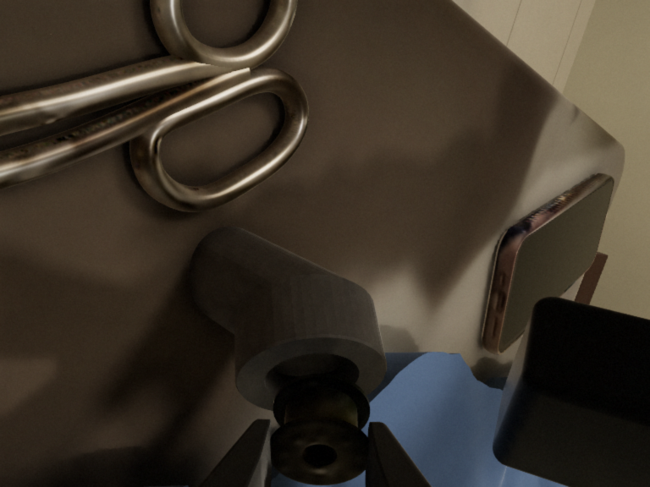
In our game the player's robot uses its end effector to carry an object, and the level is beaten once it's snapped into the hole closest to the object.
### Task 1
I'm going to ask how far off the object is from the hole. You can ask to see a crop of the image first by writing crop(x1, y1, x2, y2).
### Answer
crop(190, 250, 420, 480)
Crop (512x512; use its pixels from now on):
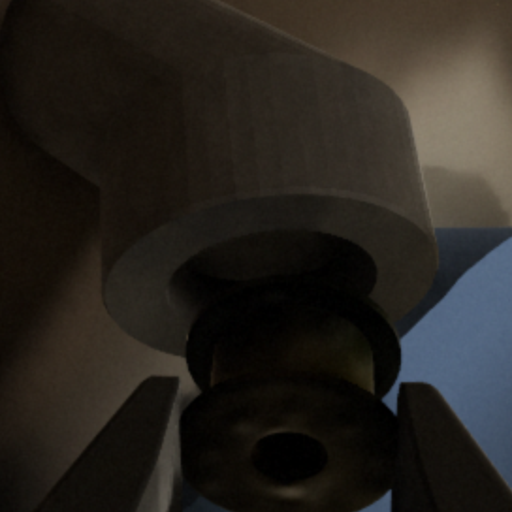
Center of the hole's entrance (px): (272,286)
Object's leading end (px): (293,350)
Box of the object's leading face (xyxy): [186, 274, 401, 419]
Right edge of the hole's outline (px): (377,273)
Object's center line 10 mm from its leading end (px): (289,440)
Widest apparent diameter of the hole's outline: 212 px
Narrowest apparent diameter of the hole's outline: 104 px
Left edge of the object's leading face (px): (187,352)
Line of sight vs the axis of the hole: 61°
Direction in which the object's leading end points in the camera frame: [0.03, -0.55, 0.83]
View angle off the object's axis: 50°
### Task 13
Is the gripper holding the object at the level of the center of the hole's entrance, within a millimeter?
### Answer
No
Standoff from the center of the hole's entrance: 11.1 mm
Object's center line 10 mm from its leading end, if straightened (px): (305,454)
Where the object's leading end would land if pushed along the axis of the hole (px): (281,248)
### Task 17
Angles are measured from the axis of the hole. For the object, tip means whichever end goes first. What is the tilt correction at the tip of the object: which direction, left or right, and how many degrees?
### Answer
Left, 7°
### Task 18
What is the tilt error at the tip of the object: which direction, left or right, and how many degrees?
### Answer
Right, 7°
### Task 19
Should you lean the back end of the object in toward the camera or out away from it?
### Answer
away
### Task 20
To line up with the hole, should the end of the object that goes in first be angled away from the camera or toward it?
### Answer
toward
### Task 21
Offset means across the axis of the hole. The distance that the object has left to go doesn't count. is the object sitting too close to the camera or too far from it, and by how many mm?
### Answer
too close to the camera, 7.5 mm
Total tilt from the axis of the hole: 16°
